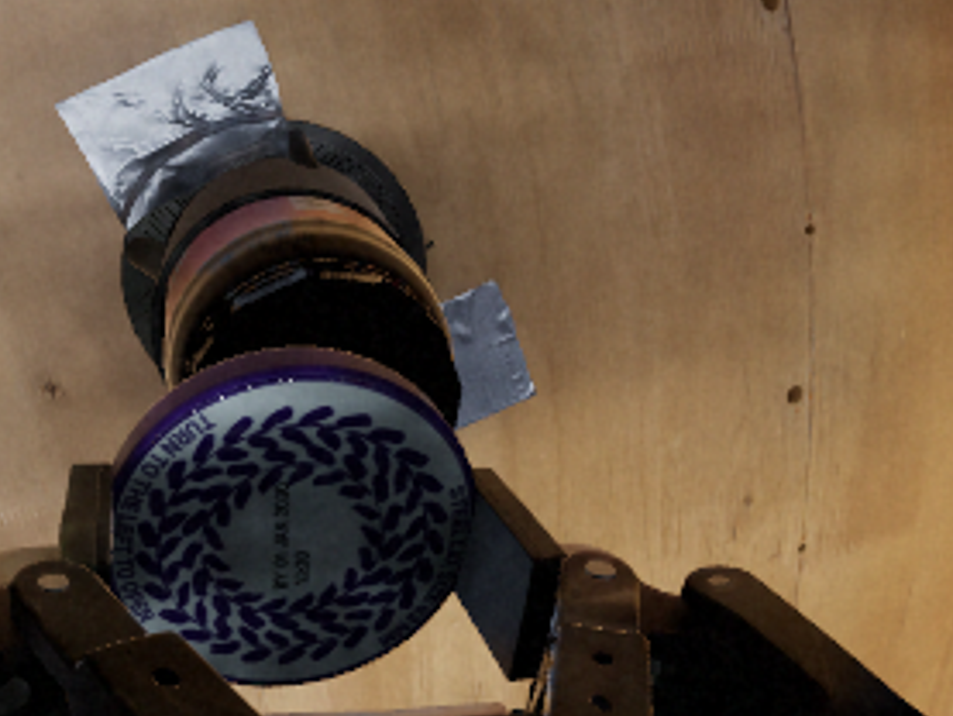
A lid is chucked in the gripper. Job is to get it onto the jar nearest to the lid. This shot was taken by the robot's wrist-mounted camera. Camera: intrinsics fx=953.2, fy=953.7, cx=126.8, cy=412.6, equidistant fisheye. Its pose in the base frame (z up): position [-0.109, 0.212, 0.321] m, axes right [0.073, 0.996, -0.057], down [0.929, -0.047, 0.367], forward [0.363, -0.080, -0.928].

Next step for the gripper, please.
Tilt the lid's back end 2.0° left and 6.0° closer to the camera, pivoting on its leading end. Shift the lid 13.2 mm right and 1.3 mm closer to the camera. Then slide it straight on.
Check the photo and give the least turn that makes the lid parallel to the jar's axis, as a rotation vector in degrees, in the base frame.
[3, -5, 0]
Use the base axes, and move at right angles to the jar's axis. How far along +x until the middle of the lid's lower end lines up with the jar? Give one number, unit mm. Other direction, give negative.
-4.6
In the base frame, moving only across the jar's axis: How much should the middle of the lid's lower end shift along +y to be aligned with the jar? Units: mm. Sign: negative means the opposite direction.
12.4
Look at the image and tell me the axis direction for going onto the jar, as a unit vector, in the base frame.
[0.00, 0.00, -1.00]
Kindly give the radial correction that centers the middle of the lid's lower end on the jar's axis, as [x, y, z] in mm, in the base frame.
[-4.6, 12.4, 0.0]
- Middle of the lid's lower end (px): [285, 515]
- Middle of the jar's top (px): [327, 412]
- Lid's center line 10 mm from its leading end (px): [294, 547]
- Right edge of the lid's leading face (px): [459, 461]
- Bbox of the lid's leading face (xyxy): [101, 344, 460, 654]
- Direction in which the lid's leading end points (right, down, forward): [-0.01, -0.45, 0.89]
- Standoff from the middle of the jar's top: 36.8 mm
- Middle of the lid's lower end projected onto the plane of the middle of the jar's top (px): [269, 435]
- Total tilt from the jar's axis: 6.3°
